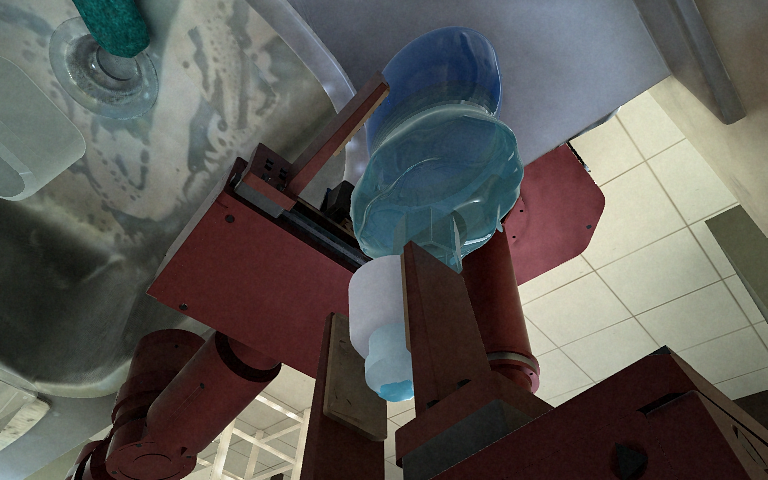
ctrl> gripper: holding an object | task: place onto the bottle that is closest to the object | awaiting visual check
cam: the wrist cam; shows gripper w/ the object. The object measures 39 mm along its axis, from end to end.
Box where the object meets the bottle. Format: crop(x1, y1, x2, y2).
crop(280, 190, 530, 440)
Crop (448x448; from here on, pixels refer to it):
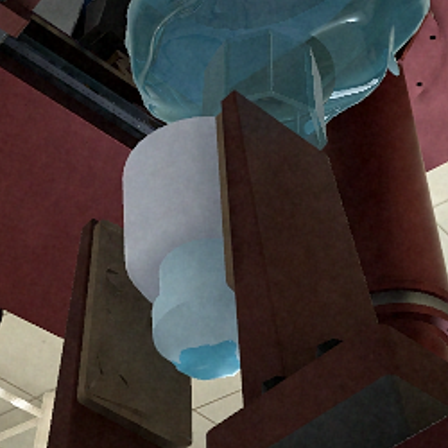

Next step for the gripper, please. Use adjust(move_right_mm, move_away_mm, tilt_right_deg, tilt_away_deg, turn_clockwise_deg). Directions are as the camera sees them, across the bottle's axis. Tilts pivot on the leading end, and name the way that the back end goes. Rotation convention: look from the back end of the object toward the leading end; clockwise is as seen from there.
adjust(11.9, 0.5, -7, 2, 0)
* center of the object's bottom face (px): [203, 177]
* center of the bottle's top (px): [263, 138]
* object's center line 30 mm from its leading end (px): [217, 304]
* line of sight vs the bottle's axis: 44 deg
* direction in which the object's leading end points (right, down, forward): [-0.07, -0.63, 0.78]
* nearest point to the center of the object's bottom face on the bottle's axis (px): [264, 180]
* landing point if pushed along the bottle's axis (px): [205, 134]
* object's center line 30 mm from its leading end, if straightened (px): [195, 307]
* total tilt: 7 deg
